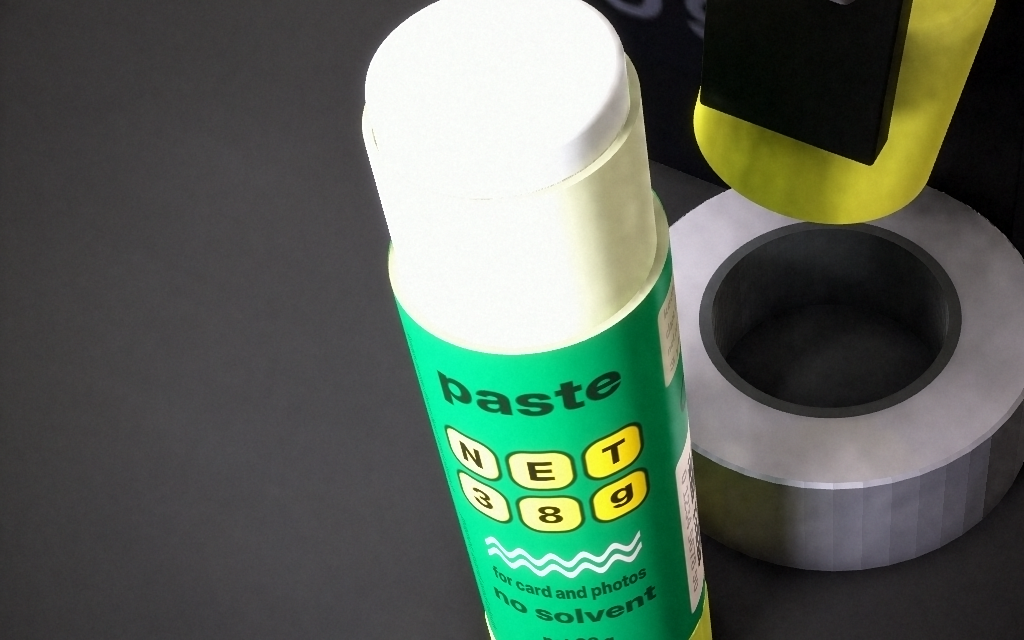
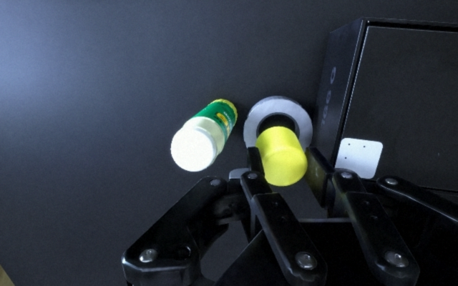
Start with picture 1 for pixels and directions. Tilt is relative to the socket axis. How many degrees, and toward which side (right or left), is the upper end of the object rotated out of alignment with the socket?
13.4° to the right
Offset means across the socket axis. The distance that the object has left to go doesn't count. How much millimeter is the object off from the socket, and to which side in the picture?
2 mm to the left
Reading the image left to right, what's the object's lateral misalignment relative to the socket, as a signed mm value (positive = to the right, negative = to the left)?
-2 mm
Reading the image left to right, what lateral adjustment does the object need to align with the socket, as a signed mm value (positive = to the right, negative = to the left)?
+2 mm
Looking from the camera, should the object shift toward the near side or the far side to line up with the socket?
Far side
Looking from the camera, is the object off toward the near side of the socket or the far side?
Near side
